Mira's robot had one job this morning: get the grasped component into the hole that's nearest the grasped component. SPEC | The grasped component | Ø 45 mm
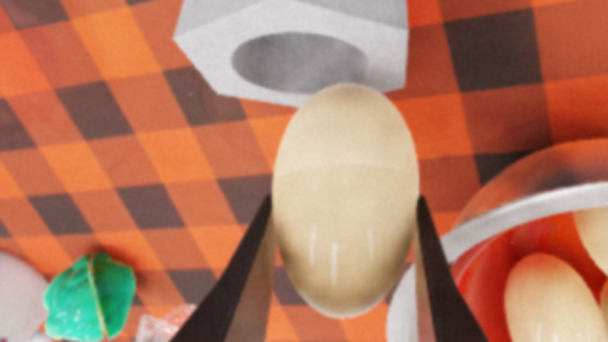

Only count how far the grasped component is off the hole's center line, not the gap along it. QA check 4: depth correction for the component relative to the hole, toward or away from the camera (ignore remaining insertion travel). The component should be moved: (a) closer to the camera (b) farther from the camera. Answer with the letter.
a
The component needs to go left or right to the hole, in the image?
Left
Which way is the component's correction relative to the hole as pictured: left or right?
Left
